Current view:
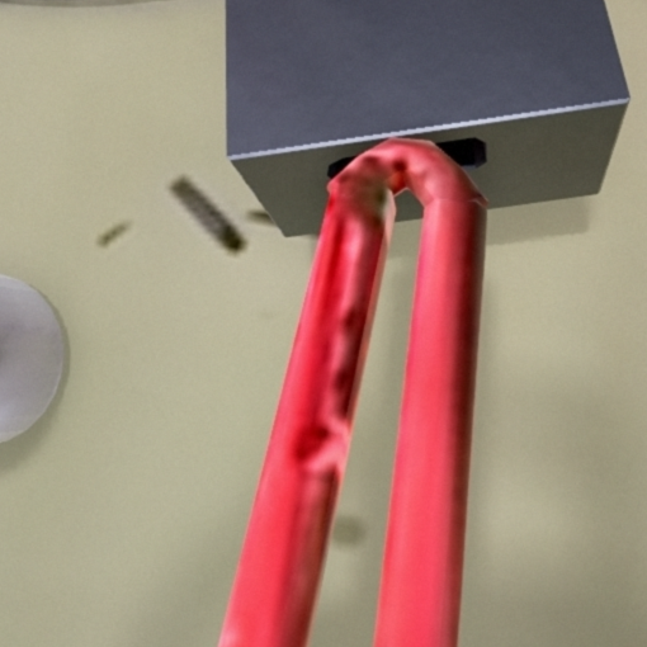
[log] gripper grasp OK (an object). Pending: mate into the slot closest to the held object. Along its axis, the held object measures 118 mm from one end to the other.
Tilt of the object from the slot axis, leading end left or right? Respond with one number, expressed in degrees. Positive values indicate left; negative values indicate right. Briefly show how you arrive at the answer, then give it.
Leading end at [413, 142]
50 mm back along its center line: [348, 531]
If it were straight, that would be at [462, 534]
The difference has a component of 110.5 px left
At about 9.09 px/mm, that's 110.5 / 9.09 = 12.2 mm
Its back end leans asin(12.2 / 50) = 14° that way, so its leading end points right
Answer: -14
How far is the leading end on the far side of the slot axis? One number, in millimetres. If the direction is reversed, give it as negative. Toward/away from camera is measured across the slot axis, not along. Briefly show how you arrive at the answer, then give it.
Leading end at [413, 142], slot at [406, 163]
Gap along the axis ≈ 1.4 mm
Pushed straight in, it lands at [412, 134]
Its miss has a component of 28.5 px closer to the camera
Scale that way ≈ 3.19 px/mm
Offset = 28.5 / 3.19 = 8.9 mm
Answer: -8.9
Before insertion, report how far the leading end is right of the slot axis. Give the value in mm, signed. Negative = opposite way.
1.4
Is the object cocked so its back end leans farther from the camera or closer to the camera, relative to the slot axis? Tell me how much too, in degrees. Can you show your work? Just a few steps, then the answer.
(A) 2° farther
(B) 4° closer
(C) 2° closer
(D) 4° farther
If it were straight, the object would be seen about 62° from end-on
It's seen about 58° from end-on
Its back end leans 62 - 58 = 4° closer to the camera, so its leading end points farther from the camera
Answer: B
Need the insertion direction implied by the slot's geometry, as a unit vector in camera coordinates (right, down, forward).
[-0.11, -0.90, 0.41]
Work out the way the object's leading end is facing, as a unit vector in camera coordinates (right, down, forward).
[0.14, -0.87, 0.47]
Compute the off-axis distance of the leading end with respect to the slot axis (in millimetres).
9.0 mm
